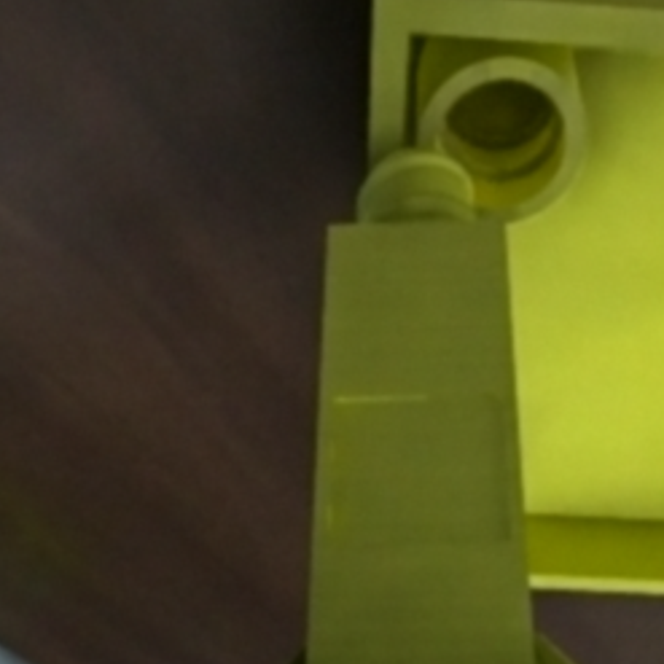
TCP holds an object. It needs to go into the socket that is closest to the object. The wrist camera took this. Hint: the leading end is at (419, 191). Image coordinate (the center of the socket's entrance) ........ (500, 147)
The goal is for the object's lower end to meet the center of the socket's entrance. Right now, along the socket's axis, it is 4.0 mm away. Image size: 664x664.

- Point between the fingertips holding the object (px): (423, 626)
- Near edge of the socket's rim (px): (500, 78)
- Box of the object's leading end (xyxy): [366, 144, 472, 234]
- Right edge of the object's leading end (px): (472, 187)
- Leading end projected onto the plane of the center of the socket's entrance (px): (419, 180)
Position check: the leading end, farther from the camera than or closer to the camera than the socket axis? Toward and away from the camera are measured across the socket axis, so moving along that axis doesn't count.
Farther
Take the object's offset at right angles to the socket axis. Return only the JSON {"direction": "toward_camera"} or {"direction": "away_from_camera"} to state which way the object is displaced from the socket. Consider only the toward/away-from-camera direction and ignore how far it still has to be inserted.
{"direction": "away_from_camera"}
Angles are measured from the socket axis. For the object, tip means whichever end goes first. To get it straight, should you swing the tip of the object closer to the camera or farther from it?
farther
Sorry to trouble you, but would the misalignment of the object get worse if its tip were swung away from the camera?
No
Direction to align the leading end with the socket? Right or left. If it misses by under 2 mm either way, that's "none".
Right
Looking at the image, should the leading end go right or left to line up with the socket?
Right
